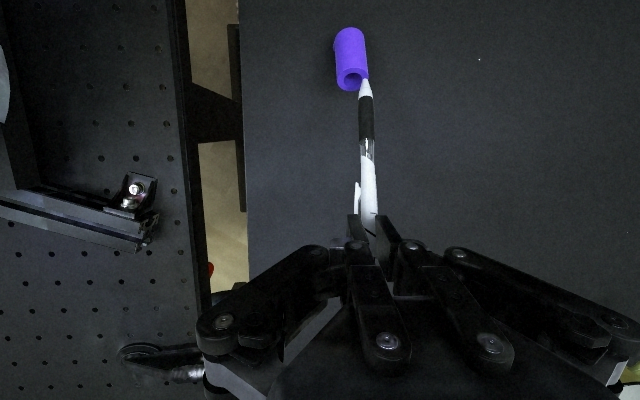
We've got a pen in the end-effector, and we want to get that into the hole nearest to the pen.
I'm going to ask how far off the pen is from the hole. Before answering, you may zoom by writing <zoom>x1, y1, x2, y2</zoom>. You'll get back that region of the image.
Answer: <zoom>310, 30, 410, 130</zoom>
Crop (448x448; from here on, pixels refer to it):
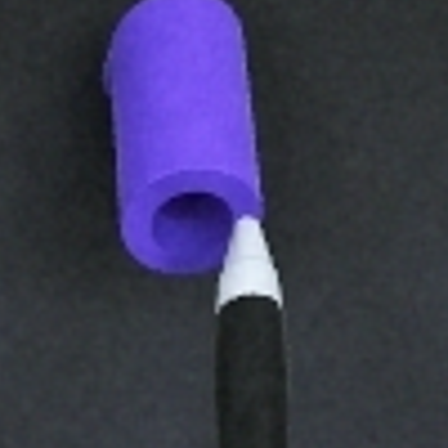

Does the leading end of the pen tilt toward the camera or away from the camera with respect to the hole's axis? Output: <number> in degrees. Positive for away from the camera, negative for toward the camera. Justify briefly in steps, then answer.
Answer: Leading end at (246, 224)
30 mm back along its center line: (251, 375)
If it were straight, that would be at (262, 373)
The difference has a component of 0.1 px away from the camera
At about 4.06 px/mm, that's 0.1 / 4.06 = 0.0 mm
Its back end leans asin(0.0 / 30) = 0° that way
Answer: 0

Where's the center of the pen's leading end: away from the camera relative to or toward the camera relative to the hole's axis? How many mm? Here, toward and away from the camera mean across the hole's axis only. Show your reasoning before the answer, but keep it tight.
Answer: Leading end at (246, 224), hole at (191, 223)
Gap along the axis ≈ 3.5 mm
Pushed straight in, it lands at (244, 208)
Its miss has a component of 6.6 px toward the camera
Scale that way ≈ 4.5 px/mm
Offset = 6.6 / 4.5 = 1.5 mm
Answer: Toward, 1.5 mm

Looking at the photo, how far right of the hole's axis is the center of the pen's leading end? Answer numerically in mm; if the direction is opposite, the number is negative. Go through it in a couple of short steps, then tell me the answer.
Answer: Leading end at (246, 224), hole at (191, 223)
Gap along the axis ≈ 3.5 mm
Pushed straight in, it lands at (244, 208)
Its miss has a component of 54.8 px right
Scale that way ≈ 6.11 px/mm
Offset = 54.8 / 6.11 = 9.0 mm
Answer: 9.0

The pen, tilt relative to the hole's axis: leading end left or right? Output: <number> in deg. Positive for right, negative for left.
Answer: 3
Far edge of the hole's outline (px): (195, 253)
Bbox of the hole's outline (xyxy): [149, 191, 233, 254]
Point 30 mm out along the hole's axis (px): (204, 370)
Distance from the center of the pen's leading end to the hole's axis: 9.1 mm
